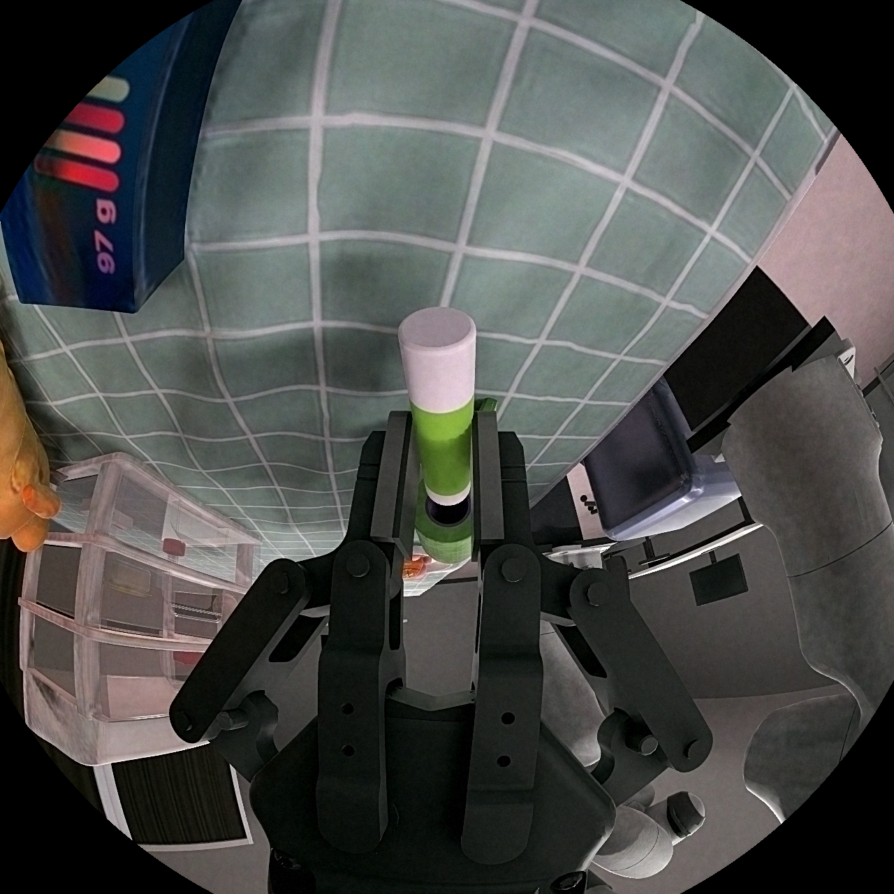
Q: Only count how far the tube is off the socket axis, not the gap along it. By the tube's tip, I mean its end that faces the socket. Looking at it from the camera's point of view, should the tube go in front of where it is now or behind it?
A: behind
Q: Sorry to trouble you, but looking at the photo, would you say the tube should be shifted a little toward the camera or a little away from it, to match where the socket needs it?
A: away
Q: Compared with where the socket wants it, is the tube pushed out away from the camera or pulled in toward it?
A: Pulled in
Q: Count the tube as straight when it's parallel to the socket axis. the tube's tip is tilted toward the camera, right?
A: yes
